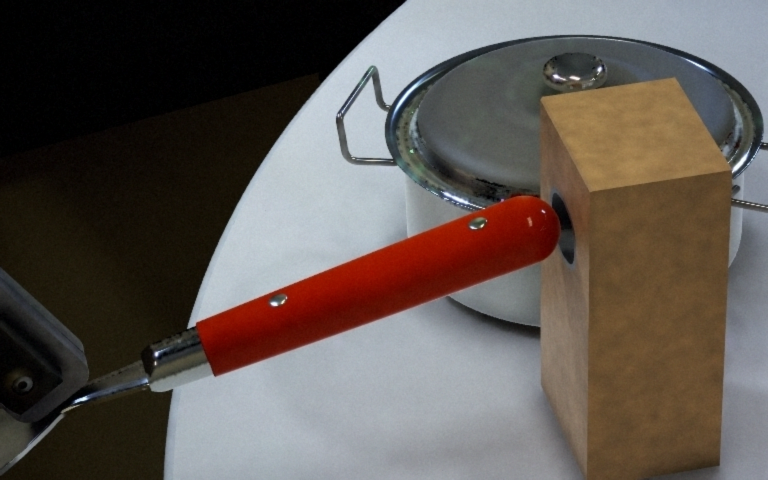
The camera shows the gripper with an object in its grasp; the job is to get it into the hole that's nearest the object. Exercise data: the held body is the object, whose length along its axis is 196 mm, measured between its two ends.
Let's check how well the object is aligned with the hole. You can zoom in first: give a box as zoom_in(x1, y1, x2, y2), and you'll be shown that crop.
zoom_in(300, 30, 660, 390)
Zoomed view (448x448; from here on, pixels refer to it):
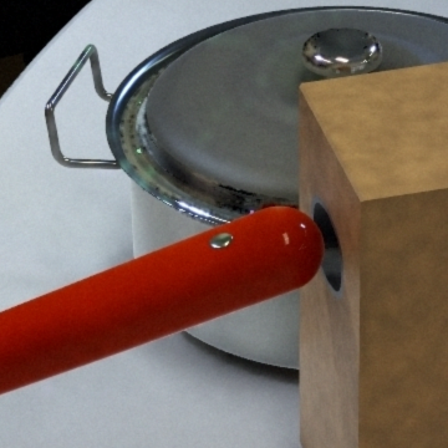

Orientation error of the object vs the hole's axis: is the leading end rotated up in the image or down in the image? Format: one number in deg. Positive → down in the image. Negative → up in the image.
-12

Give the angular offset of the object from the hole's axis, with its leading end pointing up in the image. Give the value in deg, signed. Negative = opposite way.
12

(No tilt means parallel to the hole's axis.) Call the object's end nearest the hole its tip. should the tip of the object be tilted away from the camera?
yes

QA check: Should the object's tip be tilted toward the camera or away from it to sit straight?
The tip should be tilted 8° away from the camera.

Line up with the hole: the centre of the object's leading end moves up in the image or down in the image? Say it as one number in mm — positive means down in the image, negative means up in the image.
2.6

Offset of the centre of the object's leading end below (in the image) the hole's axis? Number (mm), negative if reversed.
-2.6

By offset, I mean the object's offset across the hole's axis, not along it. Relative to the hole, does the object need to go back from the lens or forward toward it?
Back from the lens, 2.6 mm.

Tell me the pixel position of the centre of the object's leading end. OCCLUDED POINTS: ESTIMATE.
(321, 233)

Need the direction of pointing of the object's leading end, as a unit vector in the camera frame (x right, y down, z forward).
[0.93, -0.35, 0.03]

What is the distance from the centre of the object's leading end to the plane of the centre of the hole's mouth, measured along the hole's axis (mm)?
1.4

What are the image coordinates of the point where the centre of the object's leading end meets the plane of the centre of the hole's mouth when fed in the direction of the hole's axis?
(328, 232)

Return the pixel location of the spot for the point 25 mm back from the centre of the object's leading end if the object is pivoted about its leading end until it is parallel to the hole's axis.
(191, 253)

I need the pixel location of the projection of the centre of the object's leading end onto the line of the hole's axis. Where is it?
(320, 247)

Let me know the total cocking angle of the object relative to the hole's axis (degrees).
14
